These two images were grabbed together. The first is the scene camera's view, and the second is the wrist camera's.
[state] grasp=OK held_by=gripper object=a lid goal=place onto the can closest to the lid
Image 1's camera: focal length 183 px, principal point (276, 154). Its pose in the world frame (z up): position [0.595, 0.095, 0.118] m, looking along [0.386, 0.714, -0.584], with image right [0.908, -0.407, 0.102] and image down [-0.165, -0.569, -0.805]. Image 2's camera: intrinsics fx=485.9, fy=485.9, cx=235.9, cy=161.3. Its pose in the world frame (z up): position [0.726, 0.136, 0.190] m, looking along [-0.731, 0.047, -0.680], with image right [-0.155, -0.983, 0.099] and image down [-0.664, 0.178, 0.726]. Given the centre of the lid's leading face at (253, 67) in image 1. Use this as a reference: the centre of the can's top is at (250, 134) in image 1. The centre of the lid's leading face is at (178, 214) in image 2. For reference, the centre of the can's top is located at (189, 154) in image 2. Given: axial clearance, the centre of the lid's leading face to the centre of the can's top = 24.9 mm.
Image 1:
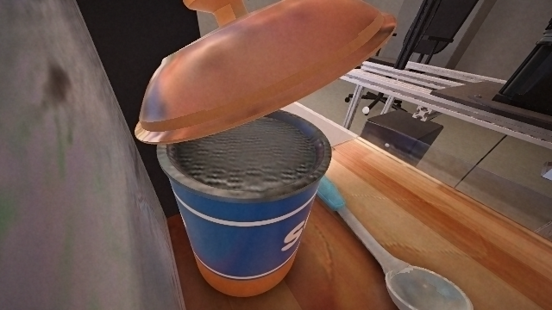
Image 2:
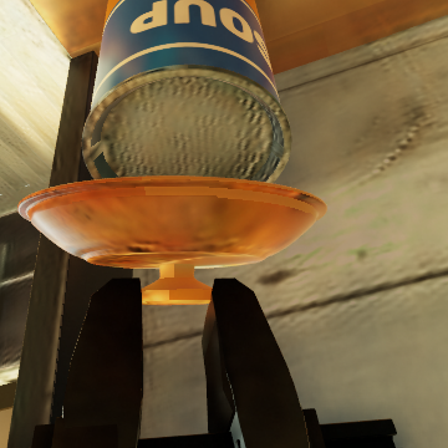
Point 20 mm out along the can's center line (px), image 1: (251, 85)
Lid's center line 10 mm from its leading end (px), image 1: (240, 36)
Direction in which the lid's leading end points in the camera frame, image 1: [0.35, 0.73, 0.59]
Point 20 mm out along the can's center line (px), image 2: (191, 202)
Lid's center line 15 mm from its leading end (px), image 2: (177, 268)
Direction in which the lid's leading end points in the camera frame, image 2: [-0.02, -0.96, 0.30]
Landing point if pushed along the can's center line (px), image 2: (176, 152)
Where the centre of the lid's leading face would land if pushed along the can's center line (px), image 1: (251, 130)

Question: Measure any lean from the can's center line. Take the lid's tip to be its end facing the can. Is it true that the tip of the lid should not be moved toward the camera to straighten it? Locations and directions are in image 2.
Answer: Yes

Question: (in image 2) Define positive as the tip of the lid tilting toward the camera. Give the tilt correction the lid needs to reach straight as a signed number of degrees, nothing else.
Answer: -26

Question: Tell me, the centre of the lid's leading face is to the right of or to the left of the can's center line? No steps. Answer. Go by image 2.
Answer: Left

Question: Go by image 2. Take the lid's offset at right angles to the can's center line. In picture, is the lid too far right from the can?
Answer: No

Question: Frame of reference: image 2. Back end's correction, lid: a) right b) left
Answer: a

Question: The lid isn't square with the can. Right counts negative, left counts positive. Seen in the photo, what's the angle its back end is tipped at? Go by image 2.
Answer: 2°

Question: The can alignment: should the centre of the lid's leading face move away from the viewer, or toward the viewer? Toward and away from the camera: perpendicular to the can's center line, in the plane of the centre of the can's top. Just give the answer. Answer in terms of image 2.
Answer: Away

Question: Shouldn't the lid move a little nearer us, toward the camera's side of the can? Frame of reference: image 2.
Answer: No
